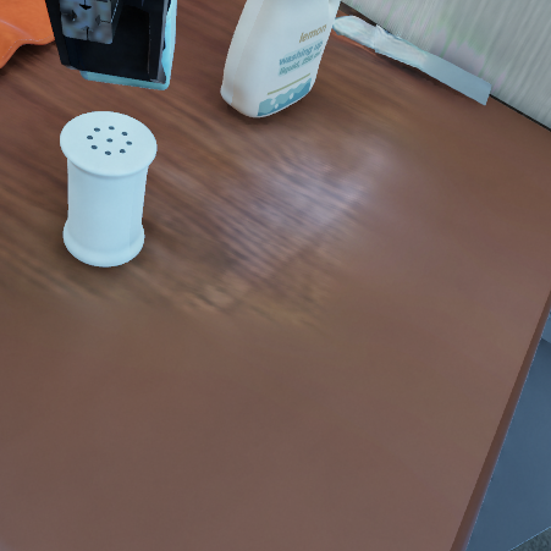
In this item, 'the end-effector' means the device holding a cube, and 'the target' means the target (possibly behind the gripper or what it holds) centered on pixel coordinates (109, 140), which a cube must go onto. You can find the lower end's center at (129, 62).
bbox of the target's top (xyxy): [59, 109, 156, 173]
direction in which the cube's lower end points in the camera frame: [-0.23, 0.60, 0.77]
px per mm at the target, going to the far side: 2.1
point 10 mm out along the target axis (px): (110, 116)
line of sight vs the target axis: 48°
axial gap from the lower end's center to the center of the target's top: 24.9 mm
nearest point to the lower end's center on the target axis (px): (113, 77)
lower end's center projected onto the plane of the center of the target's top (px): (125, 124)
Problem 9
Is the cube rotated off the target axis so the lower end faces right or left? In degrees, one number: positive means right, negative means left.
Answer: 4
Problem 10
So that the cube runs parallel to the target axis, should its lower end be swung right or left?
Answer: left
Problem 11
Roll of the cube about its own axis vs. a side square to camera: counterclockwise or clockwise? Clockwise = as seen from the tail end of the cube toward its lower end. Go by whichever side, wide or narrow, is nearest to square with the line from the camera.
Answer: clockwise
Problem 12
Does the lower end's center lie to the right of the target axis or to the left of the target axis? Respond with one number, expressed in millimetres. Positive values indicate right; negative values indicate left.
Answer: 4.4
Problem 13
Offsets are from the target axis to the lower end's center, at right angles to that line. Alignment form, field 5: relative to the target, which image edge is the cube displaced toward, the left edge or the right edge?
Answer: Right edge
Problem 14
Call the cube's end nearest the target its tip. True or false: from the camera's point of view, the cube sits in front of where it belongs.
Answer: False
